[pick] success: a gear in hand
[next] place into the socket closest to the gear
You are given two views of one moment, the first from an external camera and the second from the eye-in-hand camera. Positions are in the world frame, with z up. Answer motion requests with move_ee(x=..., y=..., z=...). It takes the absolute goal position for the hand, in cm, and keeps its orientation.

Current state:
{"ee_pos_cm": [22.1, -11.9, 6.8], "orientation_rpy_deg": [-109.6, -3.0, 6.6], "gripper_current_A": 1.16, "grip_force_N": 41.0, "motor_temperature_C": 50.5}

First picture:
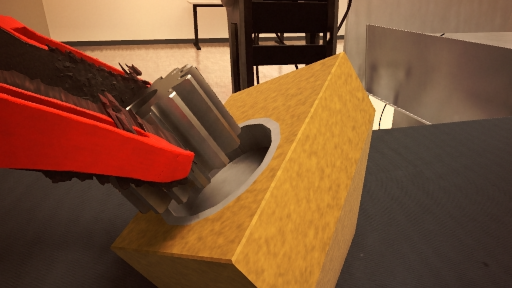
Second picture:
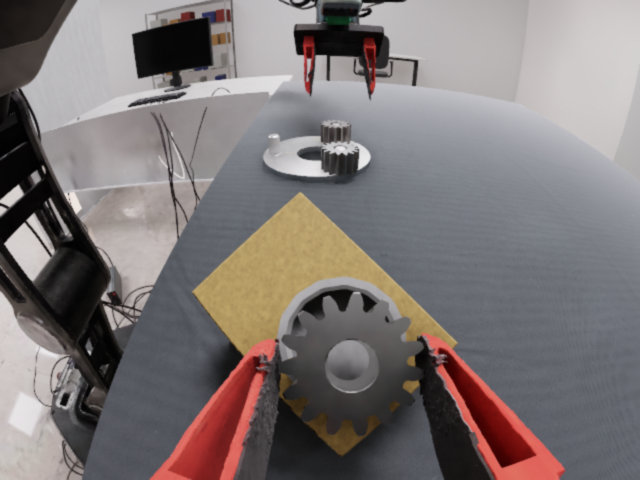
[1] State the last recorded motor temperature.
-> 50.5 C
